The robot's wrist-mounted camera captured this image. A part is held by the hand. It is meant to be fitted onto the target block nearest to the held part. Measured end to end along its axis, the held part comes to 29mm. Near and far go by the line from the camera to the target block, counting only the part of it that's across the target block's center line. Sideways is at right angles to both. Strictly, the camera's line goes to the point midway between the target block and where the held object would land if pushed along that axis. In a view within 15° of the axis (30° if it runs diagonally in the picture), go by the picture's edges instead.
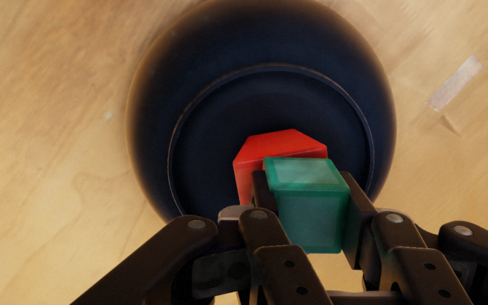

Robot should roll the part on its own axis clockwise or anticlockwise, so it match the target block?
anticlockwise

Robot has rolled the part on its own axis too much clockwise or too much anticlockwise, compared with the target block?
clockwise

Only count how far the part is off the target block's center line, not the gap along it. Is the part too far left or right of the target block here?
right

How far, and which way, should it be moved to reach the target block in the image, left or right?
5 mm left

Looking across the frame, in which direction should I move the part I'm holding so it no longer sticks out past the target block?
To the left.

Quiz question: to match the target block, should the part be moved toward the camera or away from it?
Away from it

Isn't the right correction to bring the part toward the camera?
No

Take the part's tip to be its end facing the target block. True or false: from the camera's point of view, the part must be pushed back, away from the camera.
True
